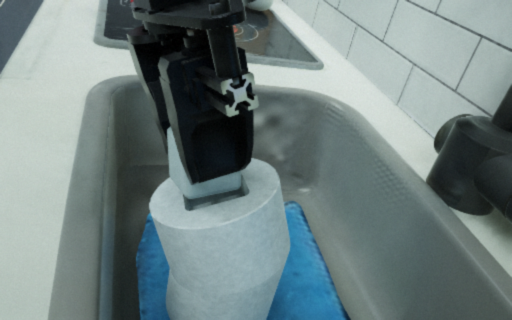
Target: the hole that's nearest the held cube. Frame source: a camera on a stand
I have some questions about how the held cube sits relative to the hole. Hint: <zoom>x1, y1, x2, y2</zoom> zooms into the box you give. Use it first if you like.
<zoom>120, 110, 270, 260</zoom>
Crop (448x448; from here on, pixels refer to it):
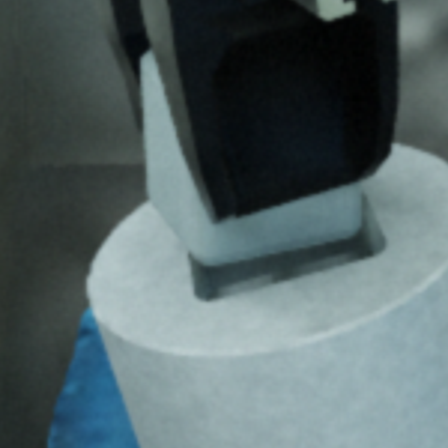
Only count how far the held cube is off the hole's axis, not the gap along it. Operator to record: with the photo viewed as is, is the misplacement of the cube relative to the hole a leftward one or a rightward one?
Leftward
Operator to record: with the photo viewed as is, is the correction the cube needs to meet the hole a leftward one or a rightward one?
Rightward
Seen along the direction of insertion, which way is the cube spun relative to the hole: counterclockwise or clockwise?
It's spun counterclockwise.
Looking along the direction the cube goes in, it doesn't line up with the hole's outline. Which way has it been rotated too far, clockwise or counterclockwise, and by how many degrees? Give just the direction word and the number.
counterclockwise 14.9
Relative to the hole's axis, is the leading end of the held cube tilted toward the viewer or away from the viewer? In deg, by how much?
toward, 2.2°
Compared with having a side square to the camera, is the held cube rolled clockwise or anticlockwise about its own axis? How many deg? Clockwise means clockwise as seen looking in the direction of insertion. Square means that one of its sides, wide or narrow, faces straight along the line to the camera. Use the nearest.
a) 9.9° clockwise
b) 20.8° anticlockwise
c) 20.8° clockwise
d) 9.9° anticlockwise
b
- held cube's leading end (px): [252, 221]
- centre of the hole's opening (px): [280, 231]
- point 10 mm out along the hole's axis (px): [265, 172]
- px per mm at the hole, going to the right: 6.9
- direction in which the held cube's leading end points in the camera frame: [-0.03, 0.92, 0.38]
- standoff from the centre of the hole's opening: 2.6 mm
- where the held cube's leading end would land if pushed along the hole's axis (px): [256, 236]
